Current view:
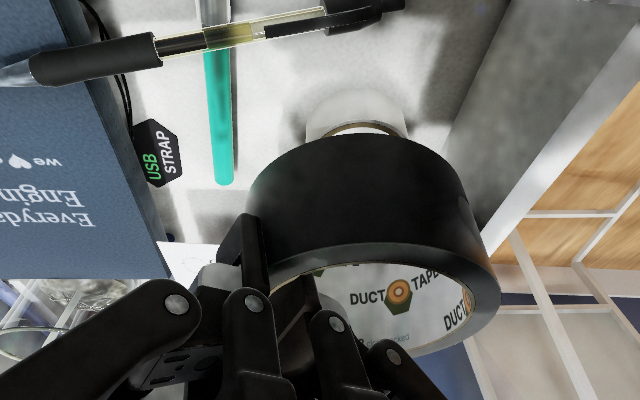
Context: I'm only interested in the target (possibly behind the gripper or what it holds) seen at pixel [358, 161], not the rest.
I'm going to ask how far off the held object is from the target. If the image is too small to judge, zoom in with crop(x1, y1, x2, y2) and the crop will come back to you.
crop(110, 20, 470, 380)
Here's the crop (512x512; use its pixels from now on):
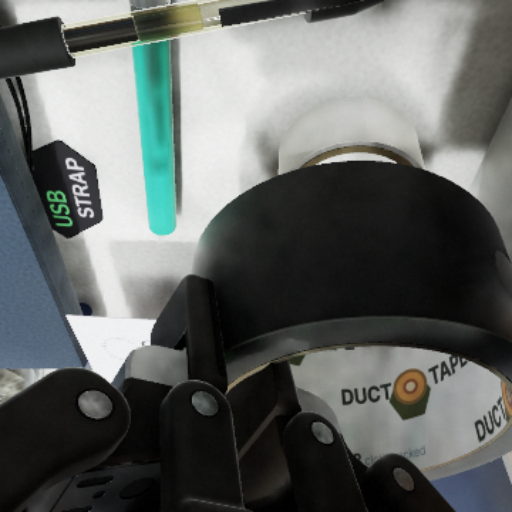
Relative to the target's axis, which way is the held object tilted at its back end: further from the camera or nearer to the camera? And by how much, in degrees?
2° nearer
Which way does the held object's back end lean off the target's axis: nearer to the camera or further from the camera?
Nearer
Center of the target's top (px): (353, 201)
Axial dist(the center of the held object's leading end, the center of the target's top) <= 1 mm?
No
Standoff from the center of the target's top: 20.1 mm
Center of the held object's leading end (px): (345, 278)
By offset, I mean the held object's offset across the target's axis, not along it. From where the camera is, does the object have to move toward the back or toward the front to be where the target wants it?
front
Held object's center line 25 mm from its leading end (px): (351, 346)
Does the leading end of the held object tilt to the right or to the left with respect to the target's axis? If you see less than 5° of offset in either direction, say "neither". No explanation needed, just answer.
neither
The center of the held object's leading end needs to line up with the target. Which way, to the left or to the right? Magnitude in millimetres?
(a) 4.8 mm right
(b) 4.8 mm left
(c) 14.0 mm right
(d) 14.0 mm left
a
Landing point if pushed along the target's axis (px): (341, 231)
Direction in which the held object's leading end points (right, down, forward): [-0.01, -0.76, 0.65]
